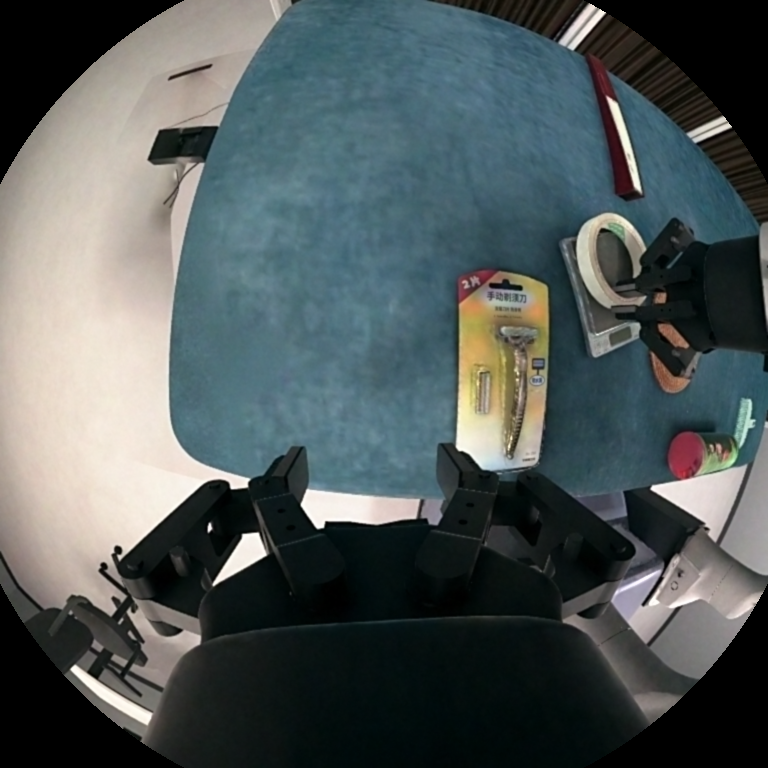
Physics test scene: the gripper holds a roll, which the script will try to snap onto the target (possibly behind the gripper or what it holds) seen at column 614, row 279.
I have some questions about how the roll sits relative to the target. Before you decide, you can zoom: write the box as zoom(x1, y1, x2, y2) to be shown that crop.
zoom(490, 140, 730, 380)
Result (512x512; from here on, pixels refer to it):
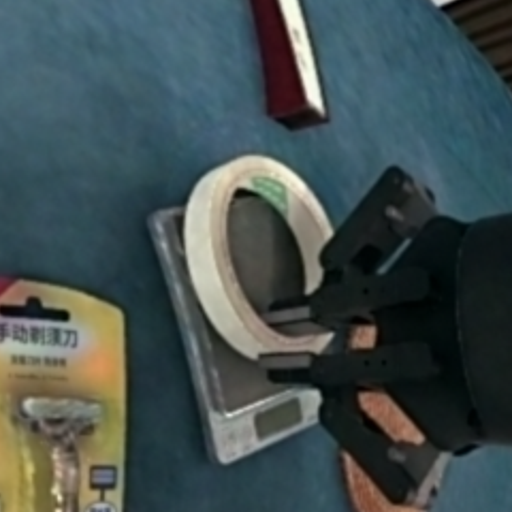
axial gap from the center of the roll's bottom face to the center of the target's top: 5.2 mm
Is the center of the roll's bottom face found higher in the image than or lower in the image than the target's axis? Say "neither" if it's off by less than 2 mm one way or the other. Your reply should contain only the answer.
higher
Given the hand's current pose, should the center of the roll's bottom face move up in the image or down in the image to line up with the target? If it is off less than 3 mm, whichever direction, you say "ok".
down
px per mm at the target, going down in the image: 2.0
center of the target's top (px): [265, 298]
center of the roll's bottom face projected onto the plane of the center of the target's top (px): [250, 263]
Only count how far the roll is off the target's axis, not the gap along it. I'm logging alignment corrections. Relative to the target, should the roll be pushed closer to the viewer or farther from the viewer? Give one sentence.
It should be pushed farther from the viewer.
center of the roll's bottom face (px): [257, 262]
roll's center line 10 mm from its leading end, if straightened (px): [270, 258]
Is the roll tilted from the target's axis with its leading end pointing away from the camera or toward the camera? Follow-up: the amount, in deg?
3° away
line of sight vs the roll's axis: 46°
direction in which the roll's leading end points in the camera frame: [-0.02, -0.17, 0.99]
